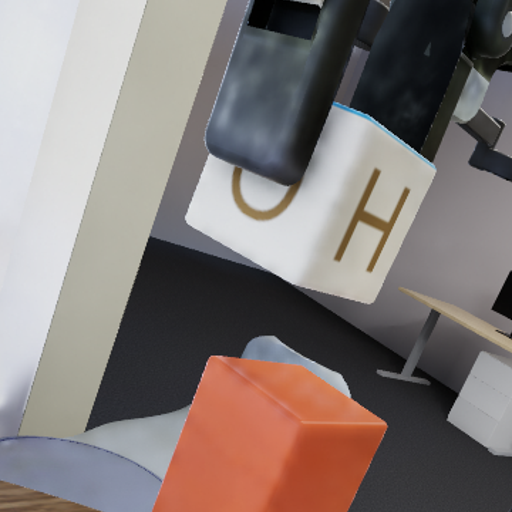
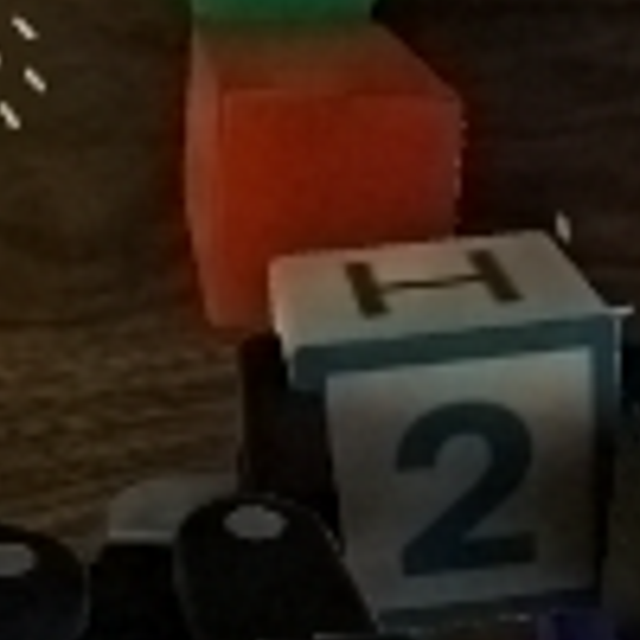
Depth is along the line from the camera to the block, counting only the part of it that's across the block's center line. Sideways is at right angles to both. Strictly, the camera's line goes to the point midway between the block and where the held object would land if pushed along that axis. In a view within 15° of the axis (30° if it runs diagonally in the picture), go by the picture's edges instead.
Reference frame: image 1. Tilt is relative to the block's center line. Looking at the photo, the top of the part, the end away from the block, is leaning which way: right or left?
right
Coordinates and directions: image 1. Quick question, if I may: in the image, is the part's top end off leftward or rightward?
It is off 2° rightward.
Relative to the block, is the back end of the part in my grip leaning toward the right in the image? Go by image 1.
Yes
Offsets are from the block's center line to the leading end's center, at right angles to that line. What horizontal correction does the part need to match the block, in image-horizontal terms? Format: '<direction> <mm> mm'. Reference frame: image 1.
right 13.5 mm
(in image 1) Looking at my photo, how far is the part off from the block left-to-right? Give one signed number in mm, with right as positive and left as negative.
-13.5 mm
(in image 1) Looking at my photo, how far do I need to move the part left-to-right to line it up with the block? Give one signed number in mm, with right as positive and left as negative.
+13.5 mm
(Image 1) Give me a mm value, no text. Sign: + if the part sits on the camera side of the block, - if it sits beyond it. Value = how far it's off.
-2.8
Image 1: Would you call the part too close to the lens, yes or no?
No
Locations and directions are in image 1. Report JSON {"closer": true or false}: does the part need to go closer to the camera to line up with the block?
{"closer": true}
